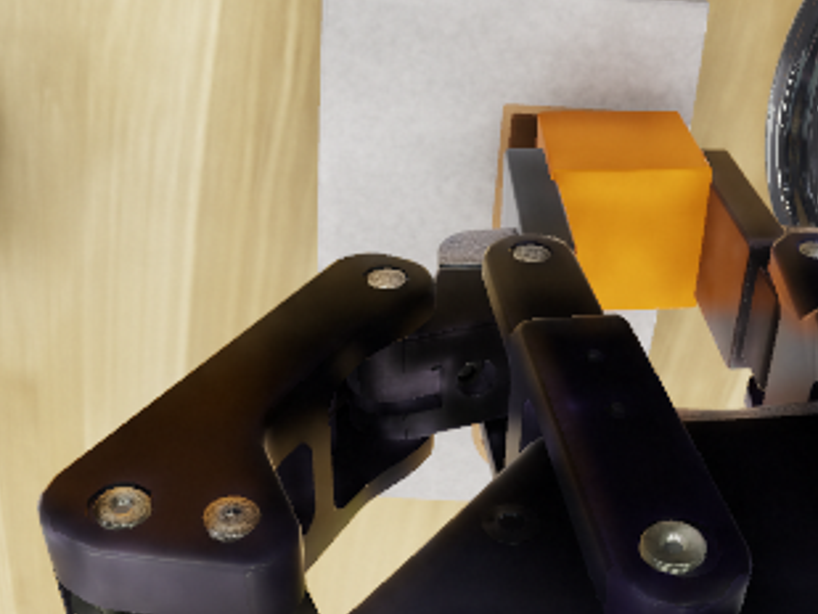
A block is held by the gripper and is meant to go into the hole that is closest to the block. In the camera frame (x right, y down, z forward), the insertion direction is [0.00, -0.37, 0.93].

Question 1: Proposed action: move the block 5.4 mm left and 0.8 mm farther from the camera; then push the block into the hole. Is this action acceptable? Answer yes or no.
No. Twist the block 4° clockwise, as seen from its tail end. Then make that move, and guide it straight in.
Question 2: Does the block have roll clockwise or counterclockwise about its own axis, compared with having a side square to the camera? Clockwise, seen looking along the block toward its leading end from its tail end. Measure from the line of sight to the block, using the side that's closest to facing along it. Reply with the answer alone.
clockwise
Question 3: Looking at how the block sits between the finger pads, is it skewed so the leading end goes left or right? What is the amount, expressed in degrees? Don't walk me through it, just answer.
1° right
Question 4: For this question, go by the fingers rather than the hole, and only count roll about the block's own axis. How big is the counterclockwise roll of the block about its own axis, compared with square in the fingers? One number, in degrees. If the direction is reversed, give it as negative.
2
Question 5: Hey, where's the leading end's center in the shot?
(605, 176)
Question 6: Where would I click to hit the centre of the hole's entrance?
(577, 185)
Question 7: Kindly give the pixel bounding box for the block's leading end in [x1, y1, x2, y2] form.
[533, 109, 678, 240]
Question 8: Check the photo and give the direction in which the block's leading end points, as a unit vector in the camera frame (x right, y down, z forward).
[0.00, -0.37, 0.93]
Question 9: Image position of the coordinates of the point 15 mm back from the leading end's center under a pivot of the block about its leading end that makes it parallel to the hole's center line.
(617, 213)
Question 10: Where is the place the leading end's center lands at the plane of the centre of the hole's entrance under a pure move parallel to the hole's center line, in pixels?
(604, 173)
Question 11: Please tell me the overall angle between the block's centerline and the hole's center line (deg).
0
